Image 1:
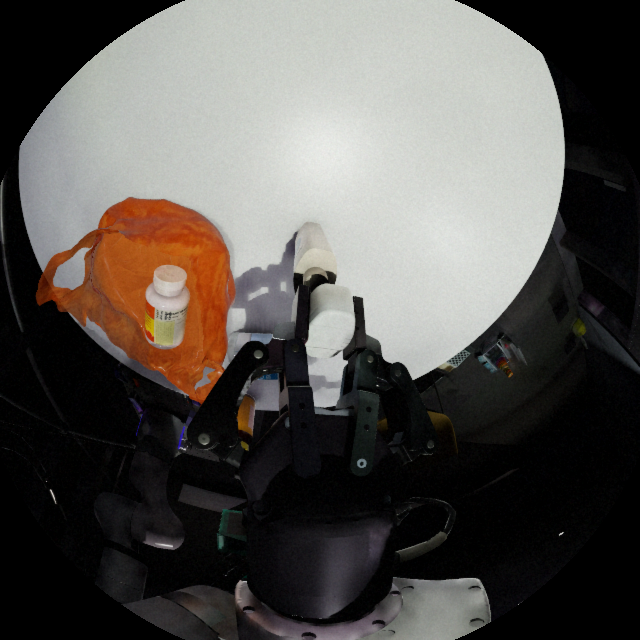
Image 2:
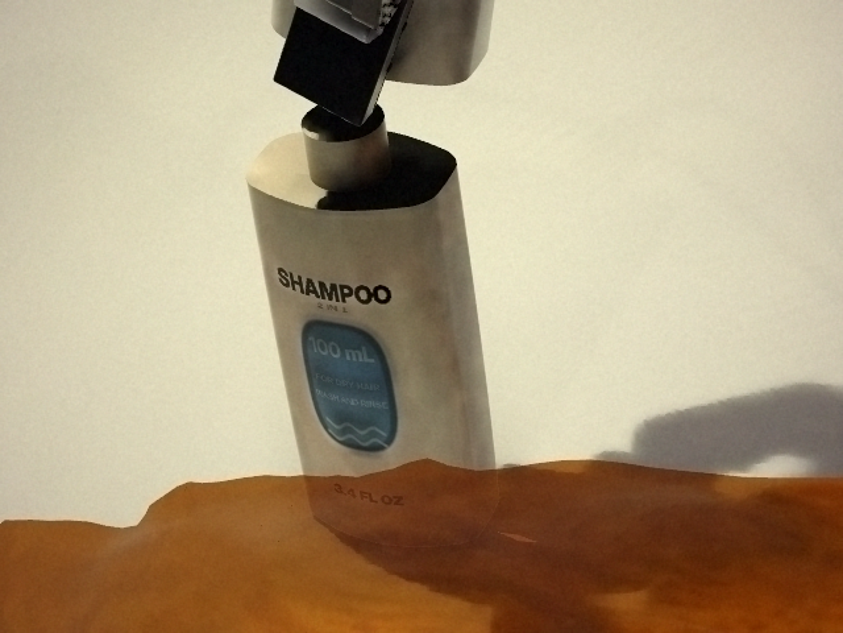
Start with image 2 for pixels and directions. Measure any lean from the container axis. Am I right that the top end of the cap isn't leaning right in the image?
No
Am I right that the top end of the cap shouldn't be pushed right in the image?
Yes
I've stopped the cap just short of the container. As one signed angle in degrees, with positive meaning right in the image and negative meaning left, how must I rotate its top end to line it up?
-12°
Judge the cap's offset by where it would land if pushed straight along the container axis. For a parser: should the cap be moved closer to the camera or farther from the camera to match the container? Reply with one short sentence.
It should be moved closer to the camera.
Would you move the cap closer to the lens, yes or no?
Yes
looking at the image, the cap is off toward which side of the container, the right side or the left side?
the right side
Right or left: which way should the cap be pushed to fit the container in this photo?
It should be pushed to the left.
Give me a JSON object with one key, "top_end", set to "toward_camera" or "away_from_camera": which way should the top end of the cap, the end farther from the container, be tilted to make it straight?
{"top_end": "away_from_camera"}
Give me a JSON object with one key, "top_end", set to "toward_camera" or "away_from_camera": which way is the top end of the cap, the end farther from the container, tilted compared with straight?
{"top_end": "toward_camera"}
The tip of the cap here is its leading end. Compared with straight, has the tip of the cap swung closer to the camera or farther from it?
farther
